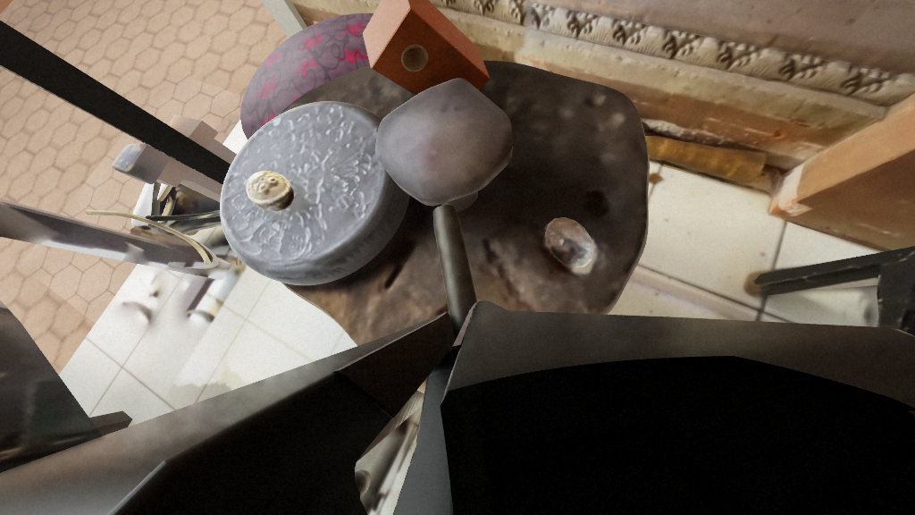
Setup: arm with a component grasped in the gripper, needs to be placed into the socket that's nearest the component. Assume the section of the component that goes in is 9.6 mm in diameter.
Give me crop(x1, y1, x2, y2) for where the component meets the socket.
crop(310, 0, 670, 360)
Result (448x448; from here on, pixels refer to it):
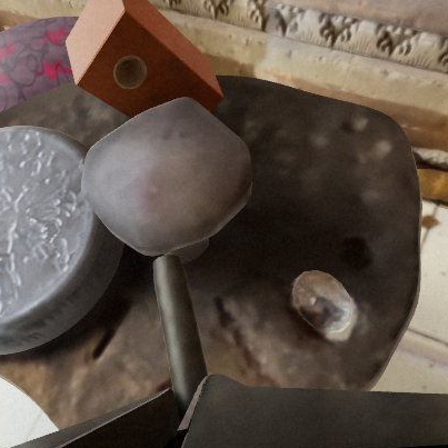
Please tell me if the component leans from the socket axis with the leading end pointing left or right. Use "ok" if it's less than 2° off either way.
Right
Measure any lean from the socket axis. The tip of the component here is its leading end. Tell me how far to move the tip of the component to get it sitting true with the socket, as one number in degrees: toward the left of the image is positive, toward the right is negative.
4°
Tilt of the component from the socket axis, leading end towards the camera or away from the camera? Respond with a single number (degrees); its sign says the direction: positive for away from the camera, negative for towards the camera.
3
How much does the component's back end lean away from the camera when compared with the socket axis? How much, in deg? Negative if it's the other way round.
-3
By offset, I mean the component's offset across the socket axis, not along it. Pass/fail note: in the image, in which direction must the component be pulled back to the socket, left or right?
Right
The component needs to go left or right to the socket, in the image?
Right
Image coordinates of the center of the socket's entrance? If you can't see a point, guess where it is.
[130, 73]
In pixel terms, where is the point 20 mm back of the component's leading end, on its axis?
[179, 324]
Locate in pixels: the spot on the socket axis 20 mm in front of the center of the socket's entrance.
[143, 114]
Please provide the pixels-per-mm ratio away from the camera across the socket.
2.7
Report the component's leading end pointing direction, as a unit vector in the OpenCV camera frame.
[-0.19, -0.92, 0.34]
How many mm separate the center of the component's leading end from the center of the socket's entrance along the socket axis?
77 mm
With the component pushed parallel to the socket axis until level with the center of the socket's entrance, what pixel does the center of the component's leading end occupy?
[113, 77]
